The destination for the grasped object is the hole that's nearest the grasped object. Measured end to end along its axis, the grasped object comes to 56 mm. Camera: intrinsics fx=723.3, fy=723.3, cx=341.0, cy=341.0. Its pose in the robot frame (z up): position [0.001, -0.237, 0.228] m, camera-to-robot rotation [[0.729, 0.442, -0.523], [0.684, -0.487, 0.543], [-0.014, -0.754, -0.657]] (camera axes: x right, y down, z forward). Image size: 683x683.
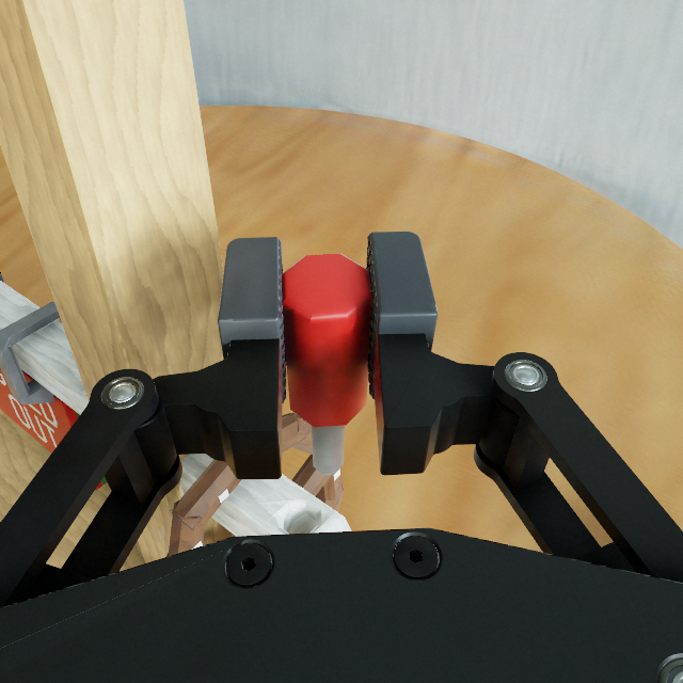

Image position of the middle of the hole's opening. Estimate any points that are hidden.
(299, 518)
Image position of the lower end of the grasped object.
(328, 469)
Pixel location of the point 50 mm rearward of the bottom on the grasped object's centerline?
(326, 309)
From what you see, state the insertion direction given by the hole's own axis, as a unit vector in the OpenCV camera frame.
[0.01, 0.75, 0.66]
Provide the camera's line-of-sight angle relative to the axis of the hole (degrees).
35°
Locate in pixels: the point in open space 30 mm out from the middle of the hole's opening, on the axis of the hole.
(290, 421)
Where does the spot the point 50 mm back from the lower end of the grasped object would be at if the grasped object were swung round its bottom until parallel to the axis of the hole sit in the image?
(319, 266)
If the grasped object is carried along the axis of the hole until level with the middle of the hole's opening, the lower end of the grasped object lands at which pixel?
(329, 507)
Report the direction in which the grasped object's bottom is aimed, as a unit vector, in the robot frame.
[-0.15, 0.12, -0.98]
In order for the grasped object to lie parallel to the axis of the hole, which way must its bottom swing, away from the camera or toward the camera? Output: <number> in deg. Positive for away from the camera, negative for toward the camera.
-11
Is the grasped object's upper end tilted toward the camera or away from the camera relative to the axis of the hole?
Toward
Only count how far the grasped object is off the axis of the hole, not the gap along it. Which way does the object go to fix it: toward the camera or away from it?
Toward the camera, 2.0 mm.
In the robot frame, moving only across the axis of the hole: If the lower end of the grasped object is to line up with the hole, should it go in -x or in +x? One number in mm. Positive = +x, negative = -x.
-2.9
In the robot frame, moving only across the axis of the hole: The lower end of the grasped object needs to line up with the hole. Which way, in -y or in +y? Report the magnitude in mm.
-y, 6.3 mm
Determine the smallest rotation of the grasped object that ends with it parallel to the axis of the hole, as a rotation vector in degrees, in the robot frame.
[-7, -9, 0]
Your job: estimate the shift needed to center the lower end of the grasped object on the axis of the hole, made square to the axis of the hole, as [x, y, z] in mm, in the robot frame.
[-2.9, -6.3, 0.0]
